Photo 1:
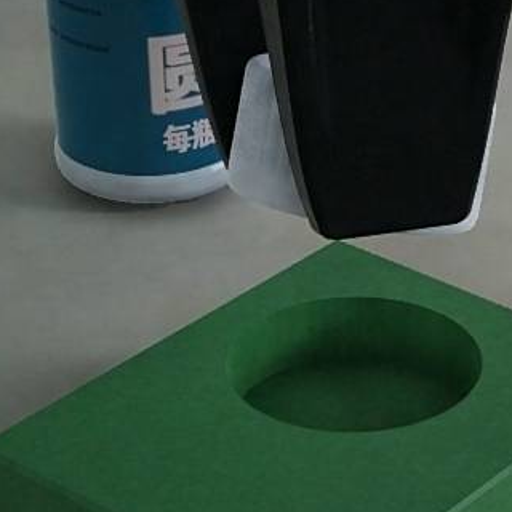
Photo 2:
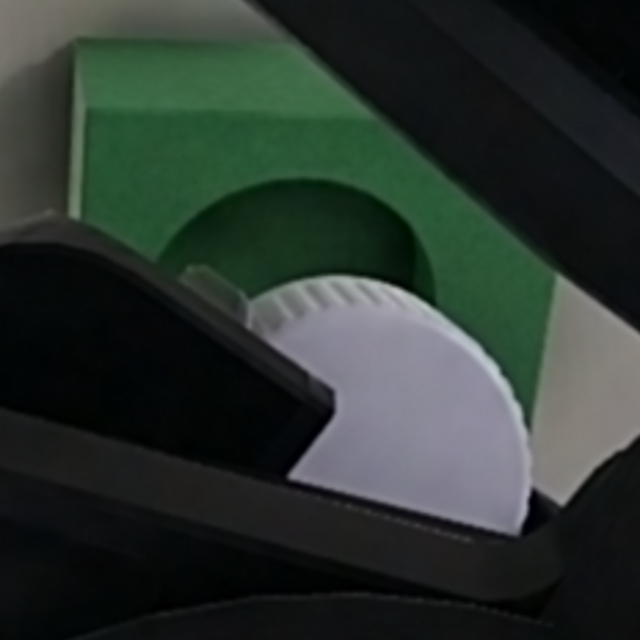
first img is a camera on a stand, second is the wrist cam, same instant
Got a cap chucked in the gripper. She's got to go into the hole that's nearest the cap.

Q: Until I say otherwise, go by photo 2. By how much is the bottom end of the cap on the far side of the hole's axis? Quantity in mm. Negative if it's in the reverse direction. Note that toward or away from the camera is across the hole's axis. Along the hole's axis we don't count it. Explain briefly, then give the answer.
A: Photo 2: leading end at (331, 437), hole at (290, 314)
Photo 1: leading end at (351, 202), hole at (354, 361)
Let g be the gap along the axis, d the offset away from photo 2's camera, and s the offset to the right in photo 2
s ≈ 0.0 mm
In photo 2 it looks 14.1 mm out along the axis: 0.51 g + 0.86 d = 14.1
In photo 1 it looks 22.4 mm out along the axis: 0.85 g - 0.5 d - 0.17 s = 22.4
Solving: g = 26.7 mm, d = 0.6 mm
Answer: 0.6
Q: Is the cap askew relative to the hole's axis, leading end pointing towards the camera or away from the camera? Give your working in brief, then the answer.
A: If it were straight, the cap would be seen about 36° from end-on
It's seen about 17° from end-on
Its rear end leans 36 - 17 = 19° towards the camera, so its leading end points away from the camera
Answer: away
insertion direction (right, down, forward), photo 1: [-0.01, 0.87, 0.50]
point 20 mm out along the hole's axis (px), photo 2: (319, 401)
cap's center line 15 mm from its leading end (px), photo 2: (355, 473)
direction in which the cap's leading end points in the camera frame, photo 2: [-0.14, -0.03, 0.99]
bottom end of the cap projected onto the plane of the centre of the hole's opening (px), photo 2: (291, 317)
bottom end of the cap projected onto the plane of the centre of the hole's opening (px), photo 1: (353, 362)
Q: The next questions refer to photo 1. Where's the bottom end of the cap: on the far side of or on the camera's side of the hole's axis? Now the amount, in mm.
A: camera's side, 0.4 mm
